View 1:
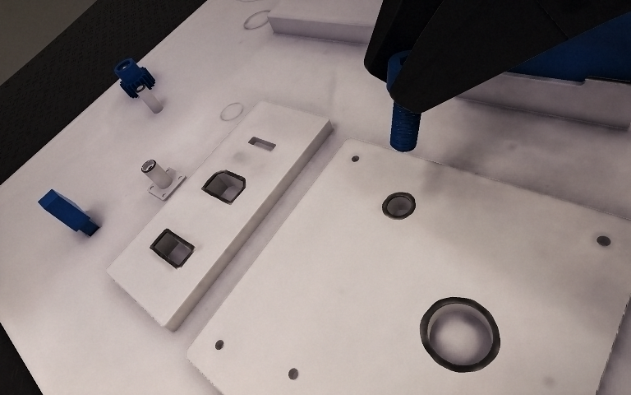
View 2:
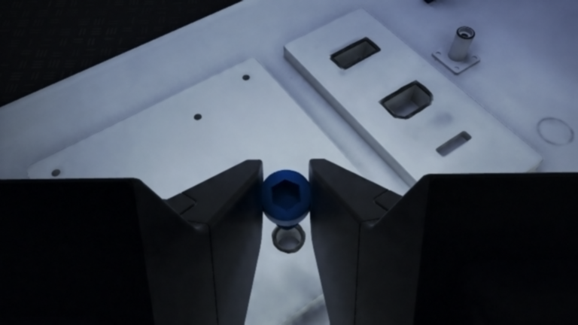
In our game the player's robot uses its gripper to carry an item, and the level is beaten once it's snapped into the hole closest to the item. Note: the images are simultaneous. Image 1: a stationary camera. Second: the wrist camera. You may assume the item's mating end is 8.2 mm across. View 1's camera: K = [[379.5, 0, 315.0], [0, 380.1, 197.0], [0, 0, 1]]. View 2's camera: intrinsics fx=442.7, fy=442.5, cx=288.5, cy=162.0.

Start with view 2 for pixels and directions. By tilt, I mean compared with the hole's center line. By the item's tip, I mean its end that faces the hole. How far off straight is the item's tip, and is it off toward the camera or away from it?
15°, away from the camera

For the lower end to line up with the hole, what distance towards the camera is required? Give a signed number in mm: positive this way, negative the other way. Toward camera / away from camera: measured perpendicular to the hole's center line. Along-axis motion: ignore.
-6.3

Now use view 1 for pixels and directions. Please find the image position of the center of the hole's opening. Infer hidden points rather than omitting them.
(398, 205)

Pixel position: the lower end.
(403, 144)

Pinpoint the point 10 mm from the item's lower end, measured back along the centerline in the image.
(406, 117)

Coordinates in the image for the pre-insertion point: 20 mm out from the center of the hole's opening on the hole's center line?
(390, 172)

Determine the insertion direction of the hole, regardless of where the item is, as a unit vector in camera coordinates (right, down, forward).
[0.31, 0.56, 0.76]

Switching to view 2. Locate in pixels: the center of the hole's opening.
(288, 236)

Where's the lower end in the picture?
(286, 216)

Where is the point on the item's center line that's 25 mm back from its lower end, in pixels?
(286, 197)

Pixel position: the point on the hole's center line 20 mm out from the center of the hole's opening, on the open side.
(287, 212)

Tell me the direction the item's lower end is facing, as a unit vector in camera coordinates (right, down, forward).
[0.00, 0.30, 0.95]

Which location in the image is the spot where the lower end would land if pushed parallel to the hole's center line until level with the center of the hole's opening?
(288, 253)

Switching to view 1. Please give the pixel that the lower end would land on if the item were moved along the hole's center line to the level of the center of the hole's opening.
(414, 198)

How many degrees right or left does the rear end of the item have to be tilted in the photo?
14° left.

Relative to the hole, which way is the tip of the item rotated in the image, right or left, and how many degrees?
Left, 14 degrees
